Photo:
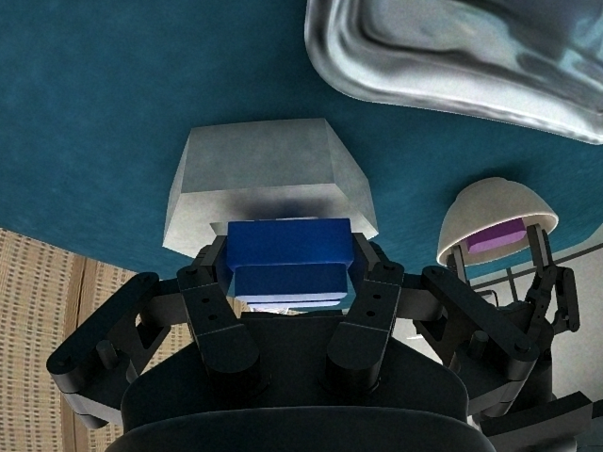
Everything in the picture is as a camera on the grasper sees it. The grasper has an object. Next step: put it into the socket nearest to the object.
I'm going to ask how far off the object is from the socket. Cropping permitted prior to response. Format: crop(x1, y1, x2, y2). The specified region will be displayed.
crop(160, 80, 480, 400)
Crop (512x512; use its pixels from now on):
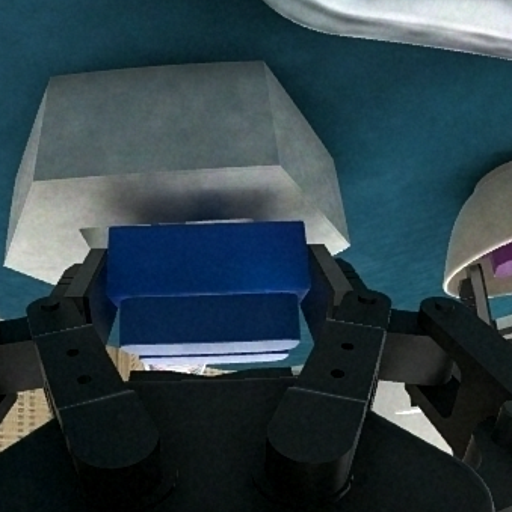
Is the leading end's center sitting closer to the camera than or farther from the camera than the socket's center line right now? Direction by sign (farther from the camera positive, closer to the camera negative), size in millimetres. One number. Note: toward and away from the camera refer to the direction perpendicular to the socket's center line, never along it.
-25
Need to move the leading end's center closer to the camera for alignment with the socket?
no
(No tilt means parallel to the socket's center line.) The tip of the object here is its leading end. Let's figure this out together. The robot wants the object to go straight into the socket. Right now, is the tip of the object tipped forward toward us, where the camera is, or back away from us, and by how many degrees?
Forward toward us, 4 degrees.
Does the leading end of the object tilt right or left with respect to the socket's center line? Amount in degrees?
right, 2 deg
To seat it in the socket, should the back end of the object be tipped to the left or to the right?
right
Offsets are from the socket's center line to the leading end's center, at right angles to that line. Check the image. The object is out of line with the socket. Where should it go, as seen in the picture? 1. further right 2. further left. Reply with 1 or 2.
2
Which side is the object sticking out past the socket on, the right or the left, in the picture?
right
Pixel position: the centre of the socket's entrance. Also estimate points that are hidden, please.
(172, 258)
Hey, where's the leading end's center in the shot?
(208, 254)
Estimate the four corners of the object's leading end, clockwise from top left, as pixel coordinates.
(108, 224), (304, 218), (281, 275), (138, 279)
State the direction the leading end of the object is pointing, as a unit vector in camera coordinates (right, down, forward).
[-0.04, -0.93, 0.36]
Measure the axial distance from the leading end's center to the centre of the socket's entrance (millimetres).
9 mm
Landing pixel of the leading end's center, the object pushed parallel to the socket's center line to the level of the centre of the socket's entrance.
(207, 230)
